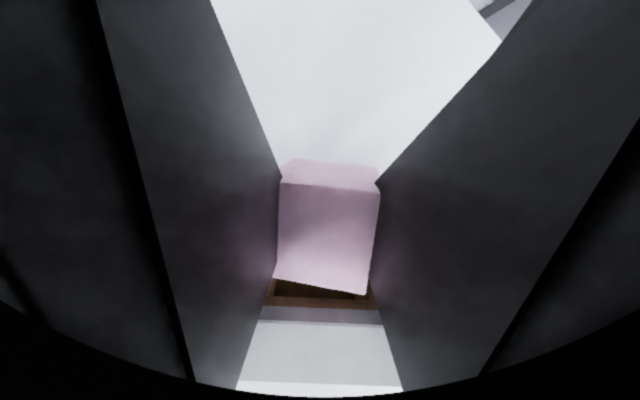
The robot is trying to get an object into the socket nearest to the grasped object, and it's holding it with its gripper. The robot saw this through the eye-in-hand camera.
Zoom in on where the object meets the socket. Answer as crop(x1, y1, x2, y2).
crop(180, 130, 420, 370)
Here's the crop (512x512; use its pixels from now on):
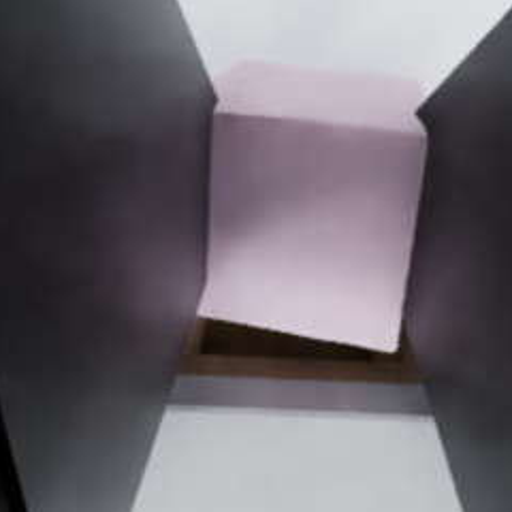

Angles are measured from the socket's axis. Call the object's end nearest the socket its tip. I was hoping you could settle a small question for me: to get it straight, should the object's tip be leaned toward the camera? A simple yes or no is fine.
No

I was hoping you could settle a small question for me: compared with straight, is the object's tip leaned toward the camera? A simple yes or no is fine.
Yes

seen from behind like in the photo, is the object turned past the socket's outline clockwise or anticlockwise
clockwise

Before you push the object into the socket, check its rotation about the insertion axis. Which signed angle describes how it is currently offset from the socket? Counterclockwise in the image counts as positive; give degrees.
-11°

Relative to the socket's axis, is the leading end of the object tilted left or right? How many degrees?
1 deg left

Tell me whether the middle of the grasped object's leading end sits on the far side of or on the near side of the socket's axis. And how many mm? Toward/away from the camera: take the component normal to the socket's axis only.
0 mm

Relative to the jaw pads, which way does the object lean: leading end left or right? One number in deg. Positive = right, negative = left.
0

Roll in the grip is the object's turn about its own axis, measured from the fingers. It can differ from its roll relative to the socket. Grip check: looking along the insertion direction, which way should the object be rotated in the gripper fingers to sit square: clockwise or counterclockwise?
Counterclockwise

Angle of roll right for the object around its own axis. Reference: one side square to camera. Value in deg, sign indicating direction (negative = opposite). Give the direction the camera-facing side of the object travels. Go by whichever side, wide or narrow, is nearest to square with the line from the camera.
-8

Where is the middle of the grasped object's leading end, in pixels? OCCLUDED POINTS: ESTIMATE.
(301,272)

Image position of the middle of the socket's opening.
(292,286)

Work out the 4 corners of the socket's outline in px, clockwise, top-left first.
(208,230), (377,239), (407,363), (173,353)

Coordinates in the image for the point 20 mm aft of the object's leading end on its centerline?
(310,171)

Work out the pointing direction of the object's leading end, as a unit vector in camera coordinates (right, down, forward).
[-0.07, 0.93, 0.36]

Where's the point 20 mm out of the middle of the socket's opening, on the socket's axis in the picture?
(298,190)

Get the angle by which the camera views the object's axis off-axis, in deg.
56

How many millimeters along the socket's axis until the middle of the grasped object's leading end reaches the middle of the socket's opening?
4 mm

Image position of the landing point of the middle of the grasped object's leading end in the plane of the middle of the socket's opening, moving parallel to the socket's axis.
(300,288)

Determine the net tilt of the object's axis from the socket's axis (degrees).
2
